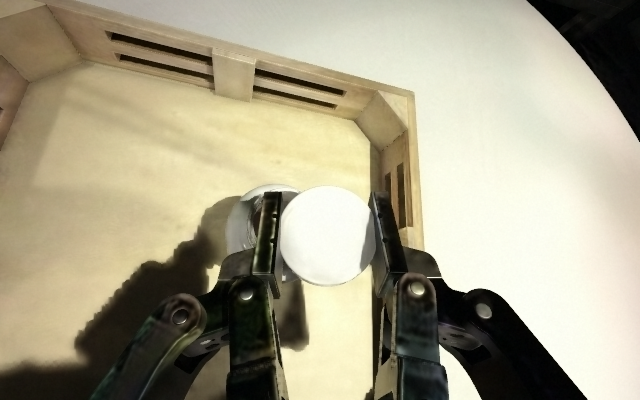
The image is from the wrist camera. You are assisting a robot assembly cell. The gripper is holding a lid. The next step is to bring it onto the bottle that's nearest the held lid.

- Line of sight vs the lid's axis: 11.2 degrees
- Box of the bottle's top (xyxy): [249, 187, 323, 260]
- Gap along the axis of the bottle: 14.2 mm
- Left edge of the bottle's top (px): (249, 220)
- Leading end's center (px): (326, 237)
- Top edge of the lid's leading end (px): (326, 193)
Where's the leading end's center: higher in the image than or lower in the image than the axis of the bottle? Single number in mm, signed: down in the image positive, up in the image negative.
8.5
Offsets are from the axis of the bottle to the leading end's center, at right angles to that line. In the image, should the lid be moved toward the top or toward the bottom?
Top
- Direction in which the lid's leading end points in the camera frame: [-0.02, 0.32, 0.95]
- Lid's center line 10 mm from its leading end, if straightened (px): (334, 234)
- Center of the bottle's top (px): (287, 222)
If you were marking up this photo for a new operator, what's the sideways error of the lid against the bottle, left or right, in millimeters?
Right, 14.5 mm
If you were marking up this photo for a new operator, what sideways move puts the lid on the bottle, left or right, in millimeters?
Left, 14.5 mm
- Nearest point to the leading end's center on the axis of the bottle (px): (293, 216)
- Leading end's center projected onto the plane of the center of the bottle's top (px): (317, 242)
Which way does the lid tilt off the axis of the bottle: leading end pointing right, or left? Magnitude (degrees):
Right, 15.8 degrees
